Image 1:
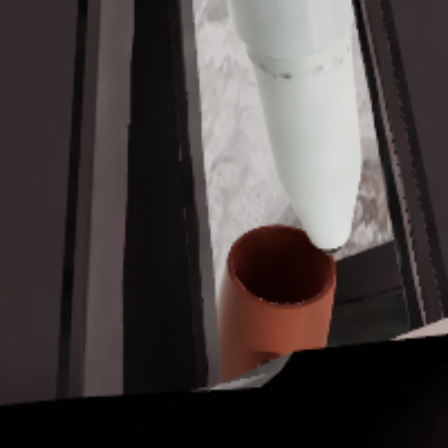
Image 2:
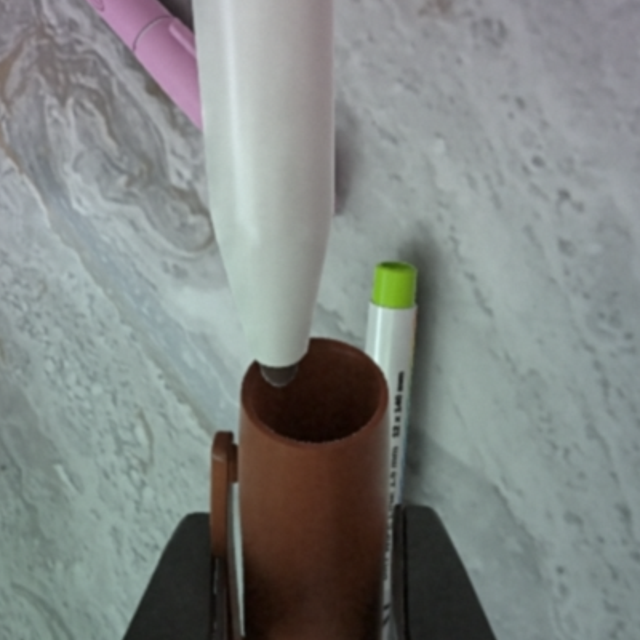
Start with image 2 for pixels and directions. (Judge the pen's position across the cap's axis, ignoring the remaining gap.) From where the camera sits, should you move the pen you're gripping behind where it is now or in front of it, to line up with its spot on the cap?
Behind

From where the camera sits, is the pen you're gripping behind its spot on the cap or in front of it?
In front

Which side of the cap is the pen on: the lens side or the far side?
the lens side

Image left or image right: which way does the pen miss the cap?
Image left

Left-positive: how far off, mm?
2 mm

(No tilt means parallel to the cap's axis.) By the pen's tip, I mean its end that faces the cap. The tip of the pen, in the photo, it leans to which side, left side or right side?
right

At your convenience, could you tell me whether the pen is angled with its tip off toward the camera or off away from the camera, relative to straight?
Toward

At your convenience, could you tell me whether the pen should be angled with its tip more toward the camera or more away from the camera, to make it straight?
Away
